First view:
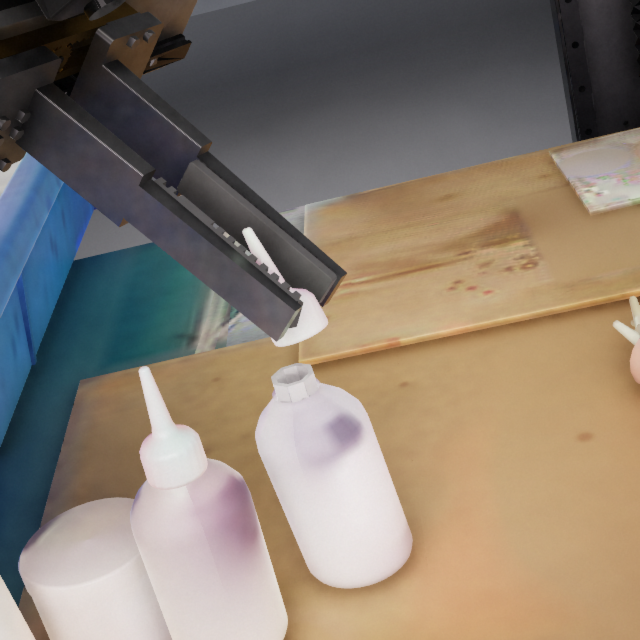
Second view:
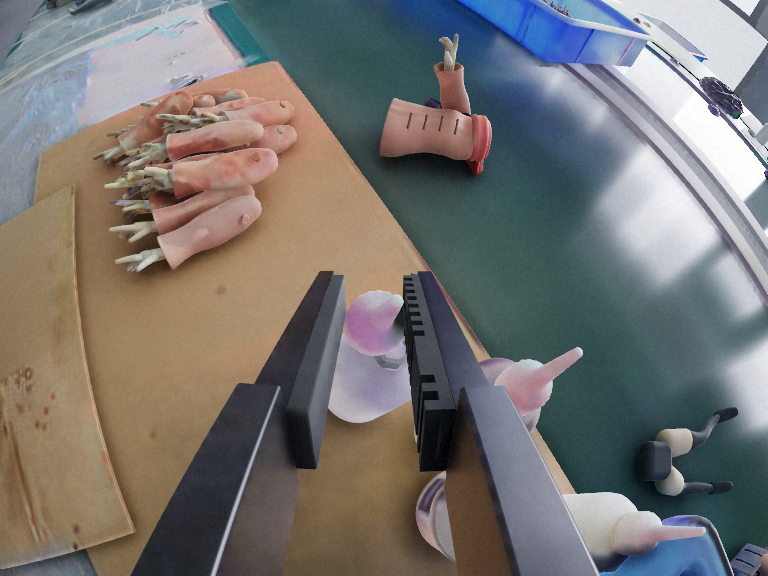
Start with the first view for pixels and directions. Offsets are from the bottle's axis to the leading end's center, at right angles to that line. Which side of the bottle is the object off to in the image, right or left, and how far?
Right, 5.9 mm
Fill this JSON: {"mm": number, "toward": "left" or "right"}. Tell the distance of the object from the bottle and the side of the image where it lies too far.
{"mm": 5.9, "toward": "right"}
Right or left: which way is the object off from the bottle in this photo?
It's off to the right.
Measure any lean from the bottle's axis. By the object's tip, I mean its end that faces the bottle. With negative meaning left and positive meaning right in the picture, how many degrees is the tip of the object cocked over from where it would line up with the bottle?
11°
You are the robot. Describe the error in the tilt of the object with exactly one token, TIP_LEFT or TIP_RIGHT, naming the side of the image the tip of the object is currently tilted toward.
TIP_RIGHT
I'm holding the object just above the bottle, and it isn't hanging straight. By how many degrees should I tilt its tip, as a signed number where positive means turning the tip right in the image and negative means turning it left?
-11°
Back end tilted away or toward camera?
away
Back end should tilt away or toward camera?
toward
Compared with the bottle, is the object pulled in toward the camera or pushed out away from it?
Pushed out
